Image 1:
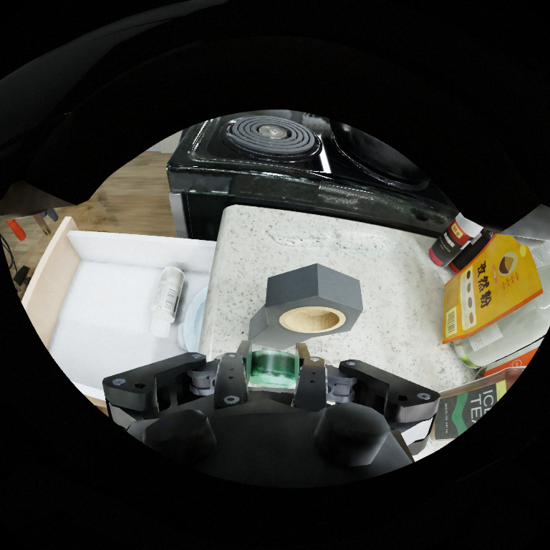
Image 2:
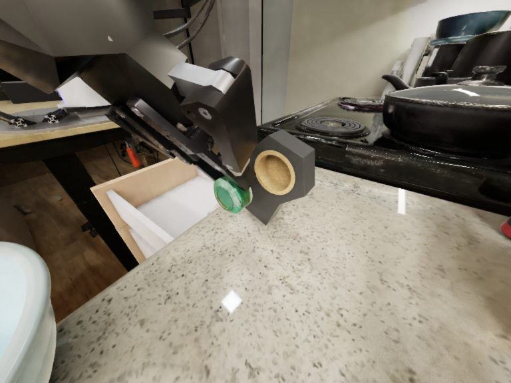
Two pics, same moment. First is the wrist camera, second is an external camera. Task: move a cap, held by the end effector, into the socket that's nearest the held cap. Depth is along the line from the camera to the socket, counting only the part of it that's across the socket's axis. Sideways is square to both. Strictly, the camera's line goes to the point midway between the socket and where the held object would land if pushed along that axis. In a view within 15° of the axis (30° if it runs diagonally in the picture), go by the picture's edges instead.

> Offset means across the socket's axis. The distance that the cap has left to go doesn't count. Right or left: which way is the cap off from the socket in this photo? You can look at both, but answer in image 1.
It's off to the left.
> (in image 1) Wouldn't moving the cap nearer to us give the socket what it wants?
Yes
